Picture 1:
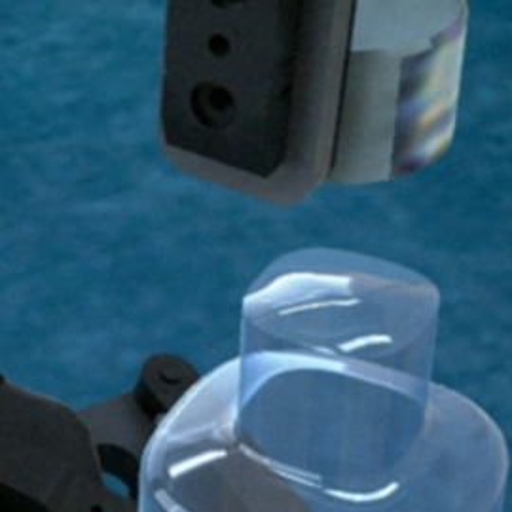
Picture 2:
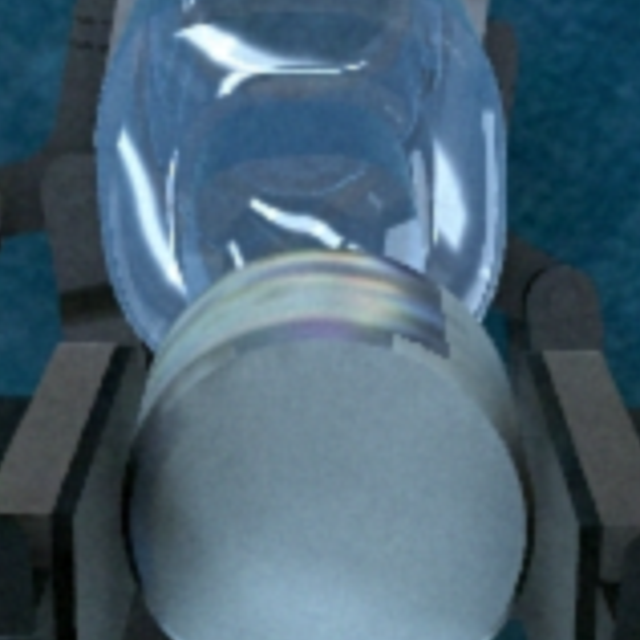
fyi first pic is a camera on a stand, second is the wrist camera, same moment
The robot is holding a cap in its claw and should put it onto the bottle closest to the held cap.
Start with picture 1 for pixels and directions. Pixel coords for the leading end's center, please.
(323, 122)
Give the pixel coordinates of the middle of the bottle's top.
(341, 299)
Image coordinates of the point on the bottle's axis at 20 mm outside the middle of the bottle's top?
(350, 177)
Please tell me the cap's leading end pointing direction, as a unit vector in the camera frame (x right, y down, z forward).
[-0.01, 0.80, 0.60]
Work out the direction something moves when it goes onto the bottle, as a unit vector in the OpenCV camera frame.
[-0.01, 0.79, 0.62]
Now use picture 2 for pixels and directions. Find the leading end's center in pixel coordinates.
(328, 428)
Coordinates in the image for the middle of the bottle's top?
(304, 275)
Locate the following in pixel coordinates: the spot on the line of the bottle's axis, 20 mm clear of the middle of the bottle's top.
(305, 353)
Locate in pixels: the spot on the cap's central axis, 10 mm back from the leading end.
(328, 481)
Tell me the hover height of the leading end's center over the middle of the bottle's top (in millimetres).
28.4
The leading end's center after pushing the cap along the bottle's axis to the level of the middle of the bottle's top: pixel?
(322, 308)
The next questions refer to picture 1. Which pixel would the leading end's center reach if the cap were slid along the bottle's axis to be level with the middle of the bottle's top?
(312, 298)
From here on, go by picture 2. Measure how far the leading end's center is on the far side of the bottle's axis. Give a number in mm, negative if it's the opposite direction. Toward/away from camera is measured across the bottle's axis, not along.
+3.7
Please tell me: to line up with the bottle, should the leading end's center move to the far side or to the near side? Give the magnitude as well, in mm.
3.7 mm to the near side
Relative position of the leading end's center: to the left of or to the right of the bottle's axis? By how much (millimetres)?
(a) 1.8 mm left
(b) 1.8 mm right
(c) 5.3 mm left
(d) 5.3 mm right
b
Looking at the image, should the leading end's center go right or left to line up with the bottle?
left
